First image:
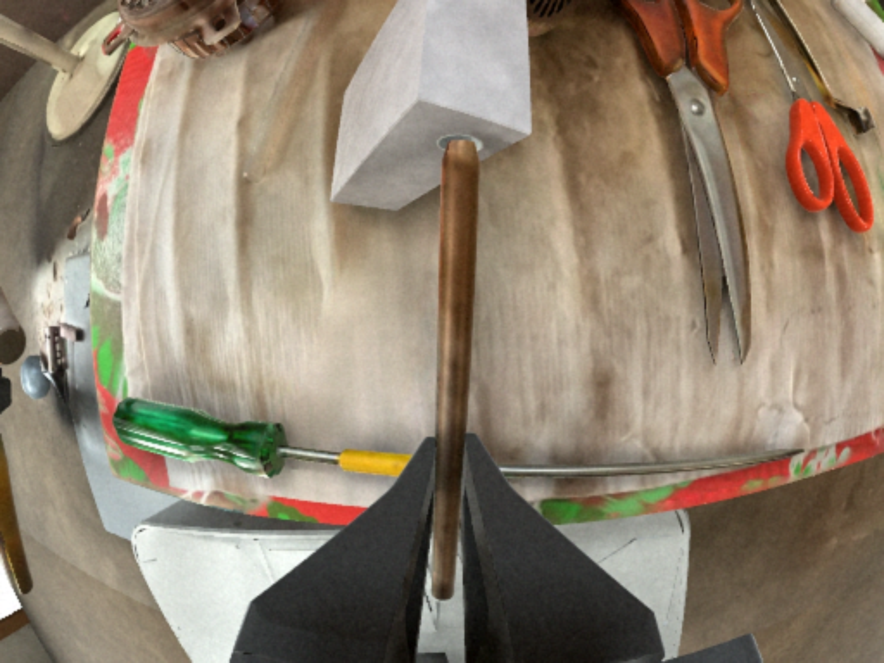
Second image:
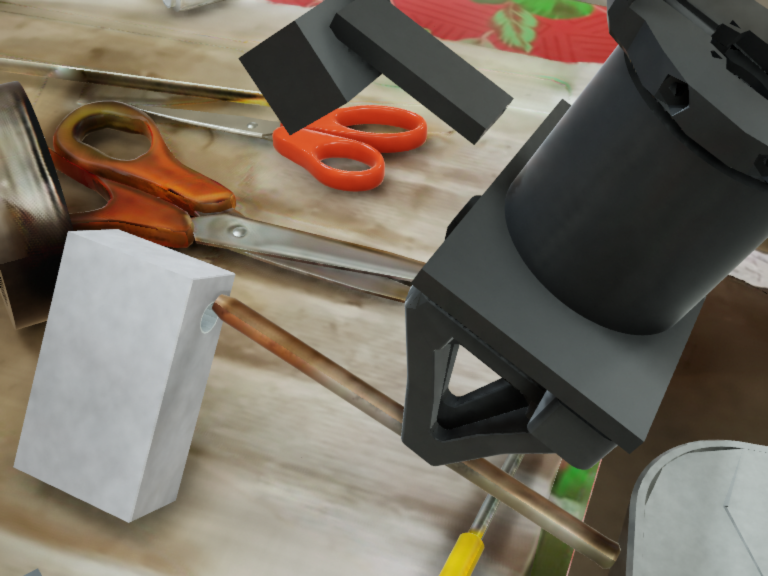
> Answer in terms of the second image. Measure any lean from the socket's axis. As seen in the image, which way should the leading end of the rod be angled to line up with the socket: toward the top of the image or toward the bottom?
bottom

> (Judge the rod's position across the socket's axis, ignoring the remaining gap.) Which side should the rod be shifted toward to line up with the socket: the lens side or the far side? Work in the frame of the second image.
the far side

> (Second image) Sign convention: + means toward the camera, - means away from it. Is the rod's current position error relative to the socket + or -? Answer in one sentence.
The error is +.

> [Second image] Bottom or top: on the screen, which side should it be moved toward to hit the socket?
bottom

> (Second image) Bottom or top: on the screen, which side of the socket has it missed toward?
top

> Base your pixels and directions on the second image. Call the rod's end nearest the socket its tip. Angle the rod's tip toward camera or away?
away

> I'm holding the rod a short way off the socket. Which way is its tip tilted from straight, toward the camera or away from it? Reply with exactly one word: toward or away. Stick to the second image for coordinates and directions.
toward

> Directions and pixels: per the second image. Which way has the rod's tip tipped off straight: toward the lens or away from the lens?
Toward the lens, by 12.3°.
